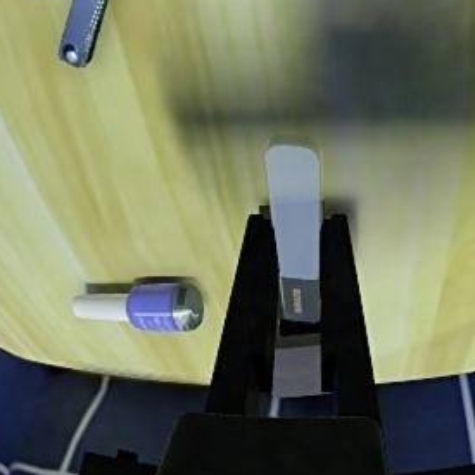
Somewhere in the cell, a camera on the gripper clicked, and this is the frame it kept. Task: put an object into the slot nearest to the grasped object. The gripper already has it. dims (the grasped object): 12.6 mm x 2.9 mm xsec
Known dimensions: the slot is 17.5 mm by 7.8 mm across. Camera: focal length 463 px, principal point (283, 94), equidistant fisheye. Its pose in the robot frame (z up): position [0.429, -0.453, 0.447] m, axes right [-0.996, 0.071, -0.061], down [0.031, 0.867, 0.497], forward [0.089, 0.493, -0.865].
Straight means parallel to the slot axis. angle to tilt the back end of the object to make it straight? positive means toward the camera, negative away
-8°

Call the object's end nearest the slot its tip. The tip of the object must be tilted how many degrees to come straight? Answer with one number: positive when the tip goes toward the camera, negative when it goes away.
+8°

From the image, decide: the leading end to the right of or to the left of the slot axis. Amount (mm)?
left, 0.2 mm

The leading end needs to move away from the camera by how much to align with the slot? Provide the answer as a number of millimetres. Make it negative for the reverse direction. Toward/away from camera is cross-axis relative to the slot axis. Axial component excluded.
-0.2

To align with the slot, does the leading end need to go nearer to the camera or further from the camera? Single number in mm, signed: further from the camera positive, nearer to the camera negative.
-0.2

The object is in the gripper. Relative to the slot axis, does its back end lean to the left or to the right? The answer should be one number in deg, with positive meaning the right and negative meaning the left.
1

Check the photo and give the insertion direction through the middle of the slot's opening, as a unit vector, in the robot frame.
[-0.01, 1.00, 0.00]

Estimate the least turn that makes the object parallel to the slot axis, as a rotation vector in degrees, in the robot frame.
[8, 0, 2]

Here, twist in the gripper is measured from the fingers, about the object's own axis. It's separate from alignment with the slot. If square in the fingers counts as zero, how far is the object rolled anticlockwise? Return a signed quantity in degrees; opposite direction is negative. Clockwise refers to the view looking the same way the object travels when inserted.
-7

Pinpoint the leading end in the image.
(302, 318)

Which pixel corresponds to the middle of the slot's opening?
(303, 325)

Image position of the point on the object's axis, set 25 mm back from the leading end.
(300, 285)

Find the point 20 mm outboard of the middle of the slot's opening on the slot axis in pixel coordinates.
(300, 295)

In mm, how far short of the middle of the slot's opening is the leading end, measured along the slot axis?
5.1 mm

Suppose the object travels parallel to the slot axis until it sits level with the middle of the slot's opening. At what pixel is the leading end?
(302, 325)

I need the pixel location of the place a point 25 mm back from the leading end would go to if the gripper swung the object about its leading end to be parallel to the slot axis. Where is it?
(298, 276)
